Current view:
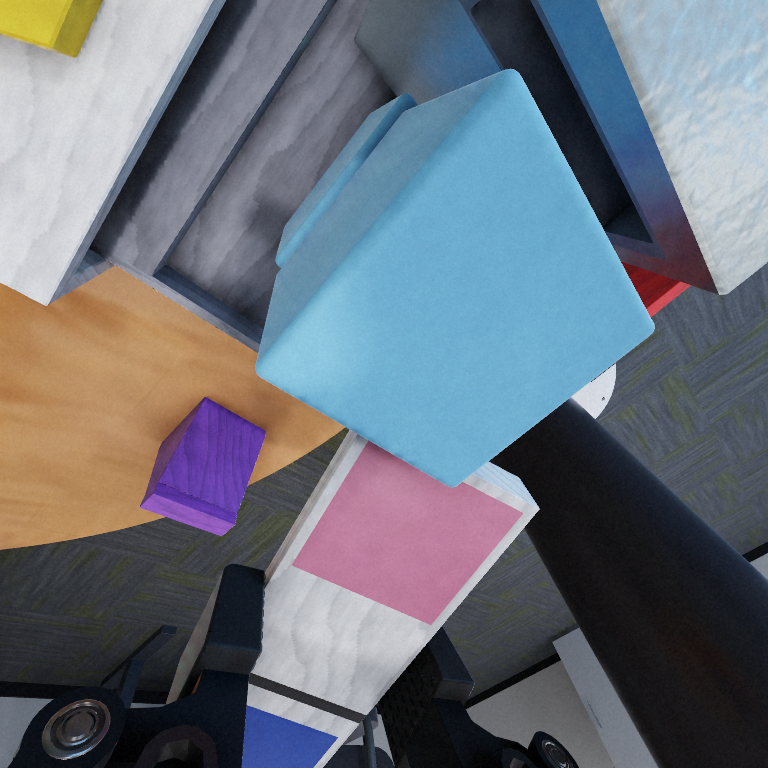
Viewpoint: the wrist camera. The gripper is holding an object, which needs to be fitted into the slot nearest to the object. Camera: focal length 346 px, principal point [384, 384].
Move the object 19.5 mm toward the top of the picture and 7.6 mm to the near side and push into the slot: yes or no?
No. Tilt the object's back end 13° toward the top of the picture, pivoting on its leading end. Turn it 18° clockwise, as seen from its back end. Then make that move, and push it straight in.

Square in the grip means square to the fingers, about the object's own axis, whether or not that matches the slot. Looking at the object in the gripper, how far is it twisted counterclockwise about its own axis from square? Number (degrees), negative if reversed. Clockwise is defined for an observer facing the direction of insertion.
+11
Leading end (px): [452, 451]
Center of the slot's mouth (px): [570, 138]
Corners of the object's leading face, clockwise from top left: [368, 397], [519, 477], [541, 509], [366, 418]
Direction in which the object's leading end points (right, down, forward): [0.50, -0.83, -0.26]
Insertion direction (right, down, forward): [0.66, -0.68, -0.31]

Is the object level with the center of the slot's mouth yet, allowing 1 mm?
No
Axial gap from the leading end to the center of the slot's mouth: 39.2 mm
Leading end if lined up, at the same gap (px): [355, 372]
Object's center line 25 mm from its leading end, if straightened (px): [355, 534]
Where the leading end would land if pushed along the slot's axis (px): [668, 265]
